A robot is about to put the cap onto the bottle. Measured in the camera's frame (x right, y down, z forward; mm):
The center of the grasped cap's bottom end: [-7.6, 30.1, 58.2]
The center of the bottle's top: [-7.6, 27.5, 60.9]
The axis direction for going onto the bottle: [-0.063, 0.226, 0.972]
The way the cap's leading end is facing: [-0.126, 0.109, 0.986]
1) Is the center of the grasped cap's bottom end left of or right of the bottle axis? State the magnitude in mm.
0 mm
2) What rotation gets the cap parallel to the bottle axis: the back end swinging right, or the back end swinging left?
left
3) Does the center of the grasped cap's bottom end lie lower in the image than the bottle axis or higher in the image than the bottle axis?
lower
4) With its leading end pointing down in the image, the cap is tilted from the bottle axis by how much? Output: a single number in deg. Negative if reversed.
-6.7
